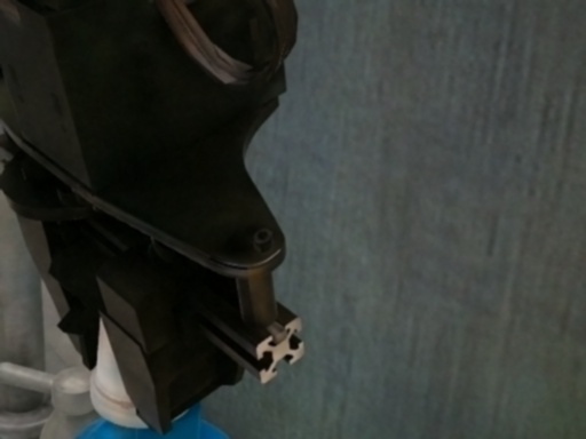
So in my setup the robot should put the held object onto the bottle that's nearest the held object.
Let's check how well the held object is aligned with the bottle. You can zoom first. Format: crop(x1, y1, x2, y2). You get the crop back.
crop(80, 239, 280, 439)
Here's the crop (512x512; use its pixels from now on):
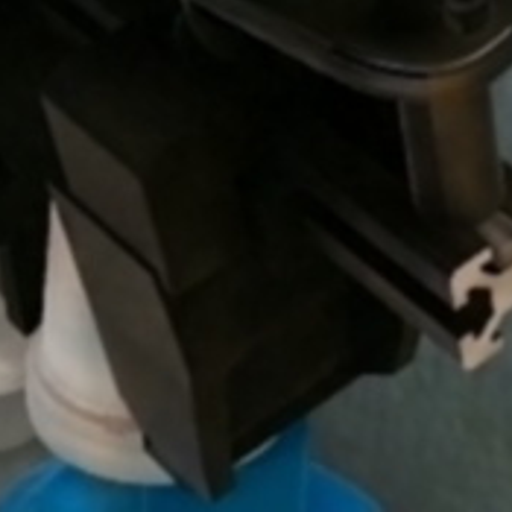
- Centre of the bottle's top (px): (226, 417)
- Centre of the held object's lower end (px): (163, 396)
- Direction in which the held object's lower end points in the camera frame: [-0.07, 0.87, 0.49]
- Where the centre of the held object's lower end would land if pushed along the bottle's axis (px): (163, 411)
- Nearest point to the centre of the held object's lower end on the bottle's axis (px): (226, 402)
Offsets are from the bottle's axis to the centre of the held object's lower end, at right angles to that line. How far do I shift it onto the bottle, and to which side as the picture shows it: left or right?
6 mm to the right
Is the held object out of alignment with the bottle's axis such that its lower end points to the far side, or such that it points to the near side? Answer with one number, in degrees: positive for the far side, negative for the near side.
3
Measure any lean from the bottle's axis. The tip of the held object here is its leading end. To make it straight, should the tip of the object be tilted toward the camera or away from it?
The tip should be tilted 3° toward the camera.
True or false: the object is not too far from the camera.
False
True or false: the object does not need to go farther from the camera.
True
